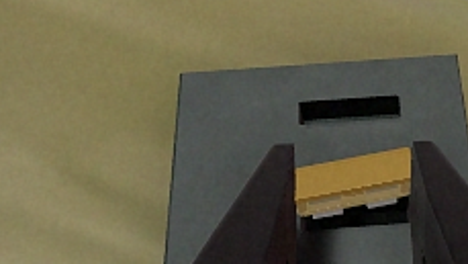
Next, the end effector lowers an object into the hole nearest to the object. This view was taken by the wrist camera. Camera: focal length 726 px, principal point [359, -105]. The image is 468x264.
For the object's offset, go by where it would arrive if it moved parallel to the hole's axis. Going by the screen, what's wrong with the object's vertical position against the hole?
It's low
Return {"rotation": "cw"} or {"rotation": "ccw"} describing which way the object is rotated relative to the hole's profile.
{"rotation": "ccw"}
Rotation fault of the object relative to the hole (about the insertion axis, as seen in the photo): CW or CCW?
CCW
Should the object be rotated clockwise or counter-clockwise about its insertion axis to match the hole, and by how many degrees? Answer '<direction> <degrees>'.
clockwise 6.8
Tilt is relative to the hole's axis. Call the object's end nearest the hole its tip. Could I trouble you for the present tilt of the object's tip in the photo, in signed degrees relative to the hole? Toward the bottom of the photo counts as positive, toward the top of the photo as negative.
+3.3°
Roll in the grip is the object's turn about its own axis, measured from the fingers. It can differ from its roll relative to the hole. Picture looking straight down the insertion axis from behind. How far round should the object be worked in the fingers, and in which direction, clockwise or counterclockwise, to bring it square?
8.7° clockwise
